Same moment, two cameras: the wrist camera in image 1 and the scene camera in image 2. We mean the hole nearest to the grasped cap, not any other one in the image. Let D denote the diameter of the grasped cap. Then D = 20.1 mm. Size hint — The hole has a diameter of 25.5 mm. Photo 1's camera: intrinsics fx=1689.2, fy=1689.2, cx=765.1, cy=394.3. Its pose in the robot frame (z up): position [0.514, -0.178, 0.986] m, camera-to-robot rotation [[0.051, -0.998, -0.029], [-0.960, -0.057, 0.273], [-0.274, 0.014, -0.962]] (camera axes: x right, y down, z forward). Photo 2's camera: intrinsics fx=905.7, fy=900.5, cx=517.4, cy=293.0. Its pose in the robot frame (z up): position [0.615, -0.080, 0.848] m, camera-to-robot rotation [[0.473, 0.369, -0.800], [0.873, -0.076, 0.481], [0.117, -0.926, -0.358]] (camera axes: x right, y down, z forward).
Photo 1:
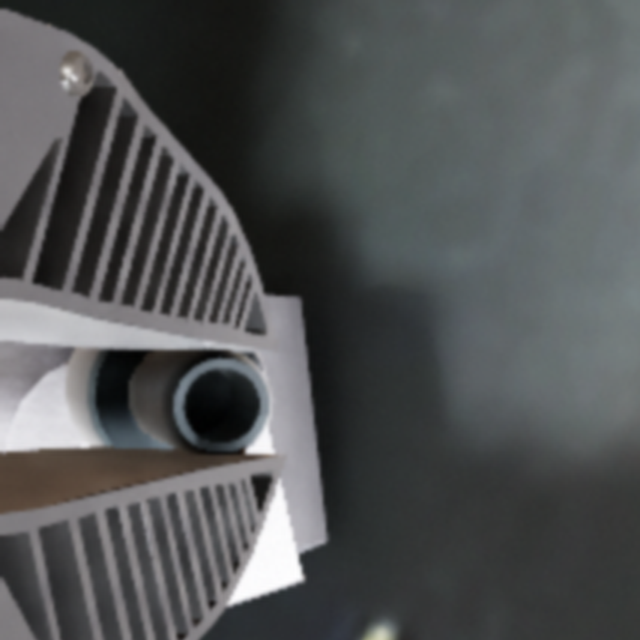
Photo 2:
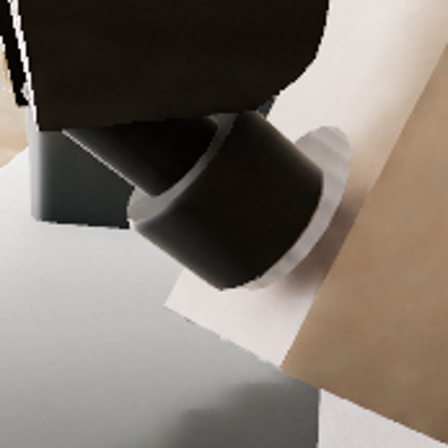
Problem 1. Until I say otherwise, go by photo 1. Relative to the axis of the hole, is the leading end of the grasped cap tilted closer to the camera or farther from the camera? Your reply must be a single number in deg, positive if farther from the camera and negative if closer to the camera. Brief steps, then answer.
If it were straight, the grasped cap would be seen about 21° from end-on
It's seen about 13° from end-on
Its rear end leans 21 - 13 = 8° closer to the camera, so its leading end points farther from the camera
Final answer: 8

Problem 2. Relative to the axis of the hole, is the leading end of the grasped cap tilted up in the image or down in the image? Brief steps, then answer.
Leading end at (152, 386)
30 mm back along its center line: (219, 405)
If it were straight, that would be at (261, 385)
The difference has a component of 21.3 px down in the image
At about 9.41 px/mm, that's 21.3 / 9.41 = 2.3 mm
Its rear end leans asin(2.3 / 30) = 4° that way, so its leading end points up in the image
Final answer: Up

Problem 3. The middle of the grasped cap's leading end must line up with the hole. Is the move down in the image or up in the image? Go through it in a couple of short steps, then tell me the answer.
Leading end at (152, 386), hole at (115, 457)
Gap along the axis ≈ 4.2 mm
Pushed straight in, it lands at (139, 386)
Its miss has a component of 72.1 px up in the image
Scale that way ≈ 8.22 px/mm
Offset = 72.1 / 8.22 = 8.8 mm
Final answer: Down

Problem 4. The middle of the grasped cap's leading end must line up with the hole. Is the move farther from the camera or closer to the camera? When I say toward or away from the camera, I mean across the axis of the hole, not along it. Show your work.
Photo 1: leading end at (152, 386), hole at (115, 457)
Photo 2: leading end at (270, 229), hole at (288, 205)
Let g be the gap along the axis, d the offset away from photo 1's camera, and s the offset downward in photo 1
s ≈ -8.8 mm
In photo 1 it looks 3.4 mm out along the axis: 0.35 g + 0.94 d + 0.05 s = 3.4
In photo 2 it looks 0.3 mm out along the axis: 0.91 g + 0.06 d + 0.42 s = 0.3
Solving: g = 4.2 mm, d = 2.5 mm
Final answer: Closer
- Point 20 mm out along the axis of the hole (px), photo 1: (181, 462)
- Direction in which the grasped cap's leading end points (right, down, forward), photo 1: [-0.54, -0.07, 0.84]
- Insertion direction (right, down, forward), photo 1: [-0.66, 0.00, 0.75]
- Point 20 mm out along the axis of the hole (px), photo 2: (157, 128)
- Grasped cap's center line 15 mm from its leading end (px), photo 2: (174, 152)
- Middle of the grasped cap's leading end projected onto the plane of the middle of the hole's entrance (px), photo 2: (297, 244)
